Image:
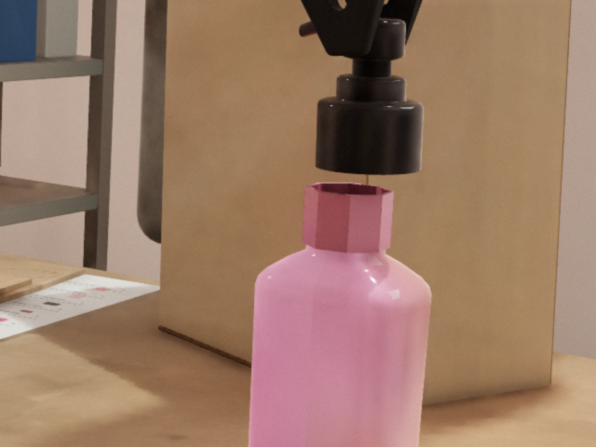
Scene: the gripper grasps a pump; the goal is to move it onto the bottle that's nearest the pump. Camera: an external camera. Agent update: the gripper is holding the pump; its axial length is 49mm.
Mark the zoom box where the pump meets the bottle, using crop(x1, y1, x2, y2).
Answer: crop(220, 0, 500, 280)
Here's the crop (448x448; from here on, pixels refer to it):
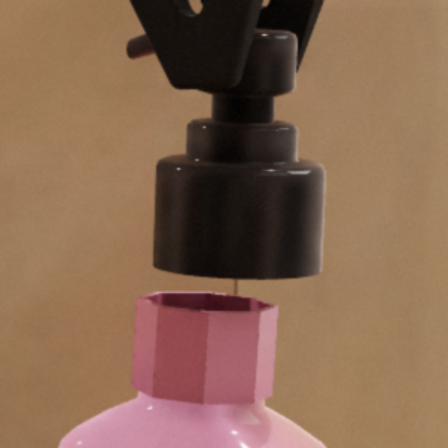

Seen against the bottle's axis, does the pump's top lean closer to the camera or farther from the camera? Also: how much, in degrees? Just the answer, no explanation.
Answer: 0°

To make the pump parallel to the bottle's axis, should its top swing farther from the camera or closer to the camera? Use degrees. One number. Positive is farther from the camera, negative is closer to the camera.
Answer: 0

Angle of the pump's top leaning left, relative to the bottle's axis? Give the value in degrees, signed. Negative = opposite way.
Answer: 1
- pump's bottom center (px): (237, 267)
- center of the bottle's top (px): (207, 301)
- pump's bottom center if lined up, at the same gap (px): (209, 264)
